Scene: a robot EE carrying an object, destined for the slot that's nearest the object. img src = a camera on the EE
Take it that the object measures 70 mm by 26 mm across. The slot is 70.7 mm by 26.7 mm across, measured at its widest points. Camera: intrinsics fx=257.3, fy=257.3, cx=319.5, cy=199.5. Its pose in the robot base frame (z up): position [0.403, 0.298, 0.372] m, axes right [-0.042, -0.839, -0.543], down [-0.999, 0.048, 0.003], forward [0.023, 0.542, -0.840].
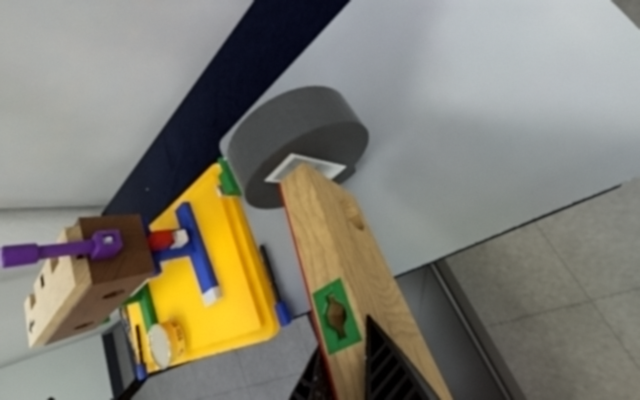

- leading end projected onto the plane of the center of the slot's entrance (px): (309, 171)
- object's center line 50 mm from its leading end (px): (340, 242)
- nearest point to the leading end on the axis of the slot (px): (321, 191)
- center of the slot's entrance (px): (310, 172)

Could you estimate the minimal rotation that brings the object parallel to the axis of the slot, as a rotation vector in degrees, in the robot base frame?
[10, -17, -2]

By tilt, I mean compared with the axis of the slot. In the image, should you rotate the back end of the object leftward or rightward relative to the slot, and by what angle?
Rightward, 7°

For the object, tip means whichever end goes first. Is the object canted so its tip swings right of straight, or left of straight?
Right
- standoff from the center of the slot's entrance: 1.9 cm

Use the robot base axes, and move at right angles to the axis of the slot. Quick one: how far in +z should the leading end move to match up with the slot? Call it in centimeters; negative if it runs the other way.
-0.3
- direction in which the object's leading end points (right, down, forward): [-0.28, -0.76, 0.59]

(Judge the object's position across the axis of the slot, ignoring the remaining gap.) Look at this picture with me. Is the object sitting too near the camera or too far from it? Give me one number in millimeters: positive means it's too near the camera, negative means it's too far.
+4 mm

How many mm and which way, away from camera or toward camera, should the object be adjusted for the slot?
4 mm away from the camera.
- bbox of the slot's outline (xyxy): [271, 157, 341, 184]

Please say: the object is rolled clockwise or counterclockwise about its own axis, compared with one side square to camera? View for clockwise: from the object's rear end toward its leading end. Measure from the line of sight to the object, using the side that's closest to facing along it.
counterclockwise

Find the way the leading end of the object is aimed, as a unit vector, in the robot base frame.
[0.78, 0.52, -0.34]

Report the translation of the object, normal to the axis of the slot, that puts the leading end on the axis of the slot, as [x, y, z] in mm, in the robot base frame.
[-0.6, 1.0, -3.4]

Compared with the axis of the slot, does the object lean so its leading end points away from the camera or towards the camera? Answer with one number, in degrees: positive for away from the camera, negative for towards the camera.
19

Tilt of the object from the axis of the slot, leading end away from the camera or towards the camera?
away
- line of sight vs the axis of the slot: 66 deg

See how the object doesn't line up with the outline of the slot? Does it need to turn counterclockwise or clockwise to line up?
counterclockwise

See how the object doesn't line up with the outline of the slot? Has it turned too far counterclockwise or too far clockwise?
clockwise
